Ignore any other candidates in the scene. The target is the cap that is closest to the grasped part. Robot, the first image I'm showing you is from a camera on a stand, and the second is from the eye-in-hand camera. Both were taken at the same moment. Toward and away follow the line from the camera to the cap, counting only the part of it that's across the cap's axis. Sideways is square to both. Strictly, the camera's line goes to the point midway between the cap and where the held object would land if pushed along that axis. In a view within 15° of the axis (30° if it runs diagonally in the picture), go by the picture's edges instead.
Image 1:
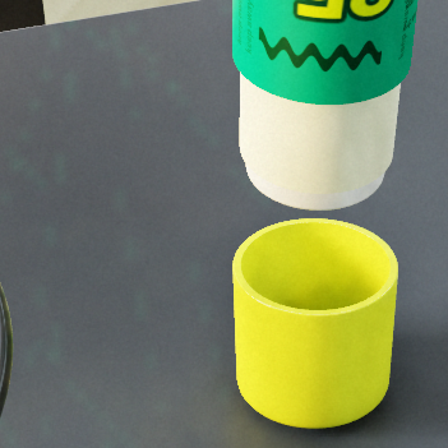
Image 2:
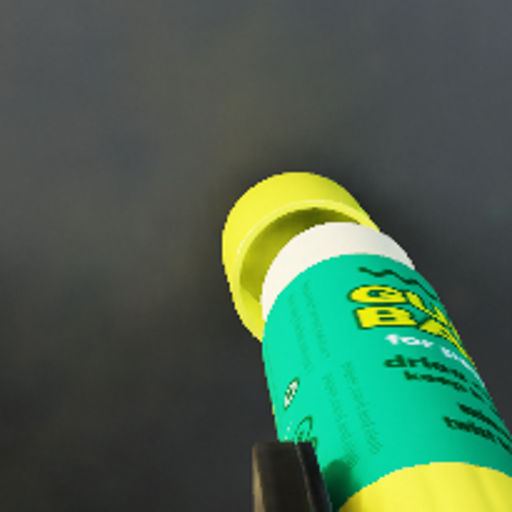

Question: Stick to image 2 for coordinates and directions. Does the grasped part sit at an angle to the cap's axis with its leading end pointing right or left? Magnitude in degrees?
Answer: 3° right
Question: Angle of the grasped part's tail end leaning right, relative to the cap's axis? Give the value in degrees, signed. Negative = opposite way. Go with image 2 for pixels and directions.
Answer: -3
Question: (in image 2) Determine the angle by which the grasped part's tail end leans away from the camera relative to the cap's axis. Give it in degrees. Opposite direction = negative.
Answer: 4
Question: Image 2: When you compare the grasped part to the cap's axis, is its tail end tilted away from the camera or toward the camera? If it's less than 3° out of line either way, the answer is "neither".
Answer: away
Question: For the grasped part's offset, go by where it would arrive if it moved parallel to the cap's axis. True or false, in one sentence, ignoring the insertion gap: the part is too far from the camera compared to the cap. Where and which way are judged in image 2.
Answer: False, it is not too far from the camera.
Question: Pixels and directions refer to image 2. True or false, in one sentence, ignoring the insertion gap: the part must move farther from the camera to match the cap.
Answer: True, it must move farther from the camera.
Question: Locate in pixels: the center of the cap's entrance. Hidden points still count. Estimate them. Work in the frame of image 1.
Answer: [315, 264]
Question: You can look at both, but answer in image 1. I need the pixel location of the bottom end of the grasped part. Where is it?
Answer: [315, 169]
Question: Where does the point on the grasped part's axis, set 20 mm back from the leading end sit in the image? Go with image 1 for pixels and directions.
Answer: [320, 72]
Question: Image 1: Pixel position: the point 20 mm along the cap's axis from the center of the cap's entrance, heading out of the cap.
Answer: [317, 172]
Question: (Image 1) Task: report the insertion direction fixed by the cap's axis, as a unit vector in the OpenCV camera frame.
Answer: [-0.03, 0.76, 0.65]
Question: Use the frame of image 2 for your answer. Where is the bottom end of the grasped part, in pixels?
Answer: [336, 288]
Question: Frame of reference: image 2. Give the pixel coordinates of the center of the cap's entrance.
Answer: [313, 280]
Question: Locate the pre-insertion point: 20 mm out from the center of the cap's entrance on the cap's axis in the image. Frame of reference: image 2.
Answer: [328, 310]
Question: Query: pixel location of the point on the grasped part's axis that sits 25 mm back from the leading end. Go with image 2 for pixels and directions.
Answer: [356, 344]
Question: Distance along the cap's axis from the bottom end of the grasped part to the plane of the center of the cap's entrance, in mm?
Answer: 18.2 mm
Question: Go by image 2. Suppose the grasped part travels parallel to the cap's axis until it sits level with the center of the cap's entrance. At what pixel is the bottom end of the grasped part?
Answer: [322, 262]
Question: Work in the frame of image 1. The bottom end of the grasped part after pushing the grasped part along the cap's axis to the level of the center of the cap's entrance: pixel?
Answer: [313, 252]
